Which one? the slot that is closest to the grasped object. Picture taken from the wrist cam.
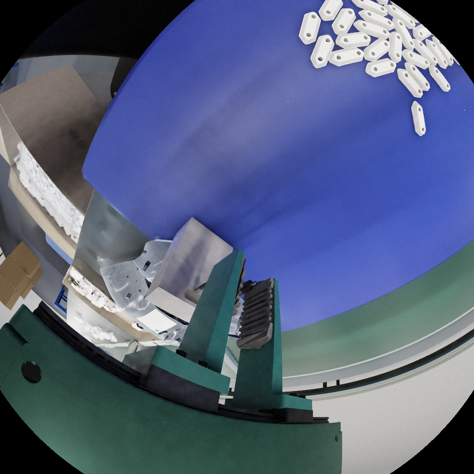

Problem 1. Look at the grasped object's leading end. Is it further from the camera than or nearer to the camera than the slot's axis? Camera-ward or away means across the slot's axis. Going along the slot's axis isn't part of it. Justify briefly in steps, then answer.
Leading end at [204, 297], slot at [198, 300]
Gap along the axis ≈ 2.8 mm
Pushed straight in, it lands at [202, 298]
Its miss has a component of 3.7 px further from the camera
Scale that way ≈ 0.94 px/mm
Offset = 3.7 / 0.94 = 3.9 mm
=> Further
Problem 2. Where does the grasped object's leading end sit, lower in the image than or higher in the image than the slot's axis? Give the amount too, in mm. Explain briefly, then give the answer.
Leading end at [204, 297], slot at [198, 300]
Gap along the axis ≈ 2.8 mm
Pushed straight in, it lands at [202, 298]
Its miss has a component of 0.1 px toward the top of the picture
Scale that way ≈ 1.2 px/mm
Offset = 0.1 / 1.2 = 0.1 mm
=> Higher, 0.1 mm
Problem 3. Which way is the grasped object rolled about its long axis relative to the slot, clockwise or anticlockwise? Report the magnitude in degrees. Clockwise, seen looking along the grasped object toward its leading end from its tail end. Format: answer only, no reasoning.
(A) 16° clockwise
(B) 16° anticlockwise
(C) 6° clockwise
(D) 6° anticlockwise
C
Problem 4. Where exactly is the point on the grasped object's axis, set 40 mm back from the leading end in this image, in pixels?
[237, 279]
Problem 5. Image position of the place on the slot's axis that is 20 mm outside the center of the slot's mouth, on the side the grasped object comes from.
[213, 292]
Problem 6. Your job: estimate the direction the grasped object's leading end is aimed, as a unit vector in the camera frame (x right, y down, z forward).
[-0.68, 0.51, 0.53]
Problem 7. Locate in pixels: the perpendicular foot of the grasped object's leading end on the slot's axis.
[200, 299]
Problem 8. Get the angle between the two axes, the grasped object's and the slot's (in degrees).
1°
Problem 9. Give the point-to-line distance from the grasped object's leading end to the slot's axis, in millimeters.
3.9 mm
